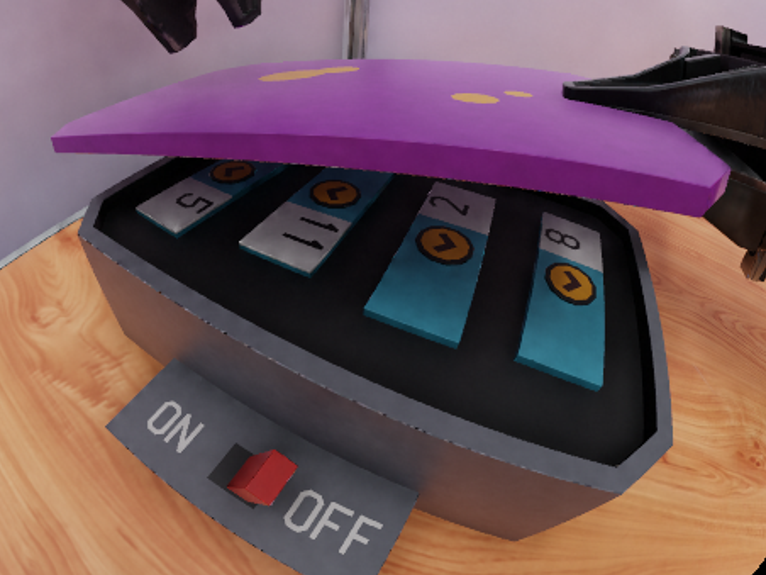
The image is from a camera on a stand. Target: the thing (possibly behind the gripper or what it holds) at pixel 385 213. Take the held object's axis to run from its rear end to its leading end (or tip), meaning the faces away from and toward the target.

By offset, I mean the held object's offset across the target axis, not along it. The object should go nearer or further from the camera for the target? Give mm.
Nearer, 21 mm.
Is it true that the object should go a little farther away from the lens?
No
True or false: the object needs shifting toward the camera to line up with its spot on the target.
True
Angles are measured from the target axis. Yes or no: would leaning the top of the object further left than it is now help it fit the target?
no
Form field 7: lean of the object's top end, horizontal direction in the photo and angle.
Left, 7°
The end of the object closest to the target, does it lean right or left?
It leans right.
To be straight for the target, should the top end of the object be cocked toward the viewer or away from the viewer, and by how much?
Toward the viewer, 5°
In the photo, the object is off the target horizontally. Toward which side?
The left side
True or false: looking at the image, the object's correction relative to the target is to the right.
True
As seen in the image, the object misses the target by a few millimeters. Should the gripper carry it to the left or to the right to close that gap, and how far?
To the right, 13 mm
